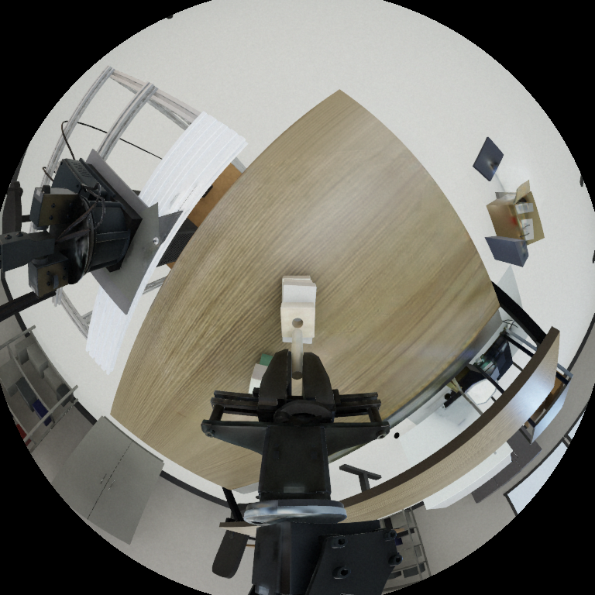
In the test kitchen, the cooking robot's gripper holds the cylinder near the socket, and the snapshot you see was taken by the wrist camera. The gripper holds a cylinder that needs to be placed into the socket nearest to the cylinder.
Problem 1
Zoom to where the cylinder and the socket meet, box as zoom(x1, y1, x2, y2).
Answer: zoom(240, 270, 340, 370)
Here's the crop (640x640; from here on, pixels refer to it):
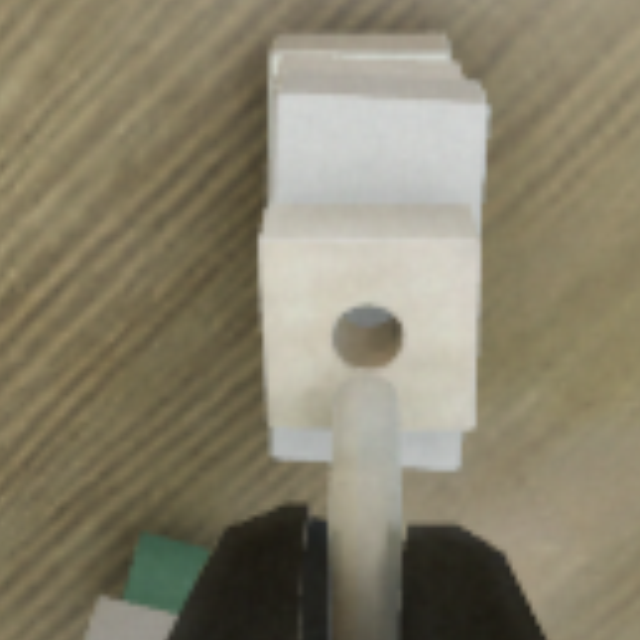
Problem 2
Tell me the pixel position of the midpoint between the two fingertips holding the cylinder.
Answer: [364, 594]
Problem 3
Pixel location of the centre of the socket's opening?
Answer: [367, 338]
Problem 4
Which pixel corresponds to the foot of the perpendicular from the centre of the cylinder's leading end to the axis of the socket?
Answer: [367, 366]
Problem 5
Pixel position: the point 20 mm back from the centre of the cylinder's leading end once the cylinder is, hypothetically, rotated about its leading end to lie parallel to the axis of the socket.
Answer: [365, 475]
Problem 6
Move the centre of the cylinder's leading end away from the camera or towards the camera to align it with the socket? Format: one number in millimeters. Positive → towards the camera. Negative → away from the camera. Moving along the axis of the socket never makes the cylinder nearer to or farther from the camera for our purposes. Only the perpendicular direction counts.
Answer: 5
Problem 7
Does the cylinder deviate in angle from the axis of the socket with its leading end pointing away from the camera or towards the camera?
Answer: Towards
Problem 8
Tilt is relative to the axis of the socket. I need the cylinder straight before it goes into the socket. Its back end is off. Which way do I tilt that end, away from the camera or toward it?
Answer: Toward the camera.
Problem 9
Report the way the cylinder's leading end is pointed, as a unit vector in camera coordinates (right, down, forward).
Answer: [0.00, -0.46, 0.89]
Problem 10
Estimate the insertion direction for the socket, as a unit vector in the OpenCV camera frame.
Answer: [0.01, -0.30, 0.95]
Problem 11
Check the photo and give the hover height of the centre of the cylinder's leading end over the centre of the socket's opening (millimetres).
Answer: 9
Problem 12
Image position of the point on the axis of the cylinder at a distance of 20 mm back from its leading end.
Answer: [365, 497]
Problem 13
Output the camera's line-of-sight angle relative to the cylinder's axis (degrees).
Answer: 37
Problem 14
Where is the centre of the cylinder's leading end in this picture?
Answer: [366, 399]
